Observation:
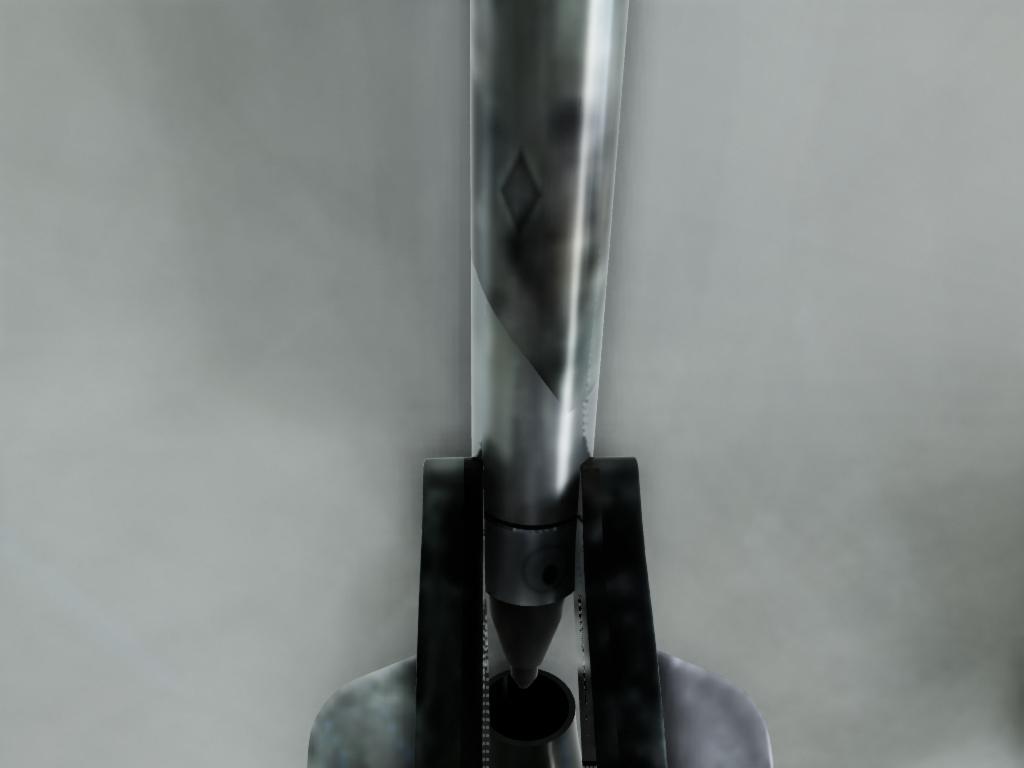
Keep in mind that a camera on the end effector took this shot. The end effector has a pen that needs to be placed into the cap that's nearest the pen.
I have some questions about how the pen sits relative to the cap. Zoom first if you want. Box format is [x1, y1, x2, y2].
[370, 508, 630, 768]
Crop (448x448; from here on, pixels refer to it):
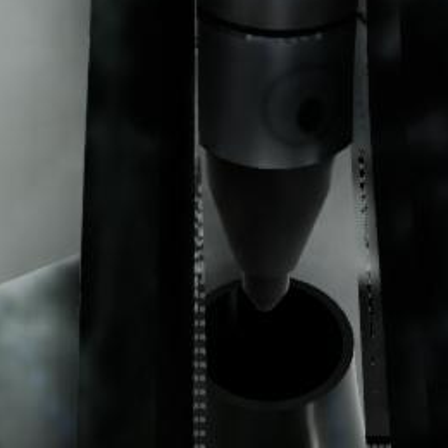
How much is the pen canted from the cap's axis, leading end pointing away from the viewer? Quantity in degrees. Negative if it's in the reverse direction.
1.8
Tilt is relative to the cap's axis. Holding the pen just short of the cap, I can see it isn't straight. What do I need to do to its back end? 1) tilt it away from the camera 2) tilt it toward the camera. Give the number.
1
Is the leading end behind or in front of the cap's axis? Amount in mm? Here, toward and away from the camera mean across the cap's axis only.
2.5 mm in front
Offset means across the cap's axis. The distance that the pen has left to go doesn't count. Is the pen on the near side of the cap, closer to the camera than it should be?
Yes
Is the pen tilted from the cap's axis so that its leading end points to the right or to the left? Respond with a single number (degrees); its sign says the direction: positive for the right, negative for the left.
-1.0
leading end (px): (264, 306)
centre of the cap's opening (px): (268, 340)
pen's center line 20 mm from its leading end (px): (271, 135)
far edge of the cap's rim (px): (268, 282)
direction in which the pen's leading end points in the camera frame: [-0.02, 0.86, 0.50]
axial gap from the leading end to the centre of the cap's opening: 7.0 mm
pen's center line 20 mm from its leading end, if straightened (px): (266, 129)
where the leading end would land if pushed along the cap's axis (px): (263, 362)
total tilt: 2.0°
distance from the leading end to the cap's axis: 2.6 mm
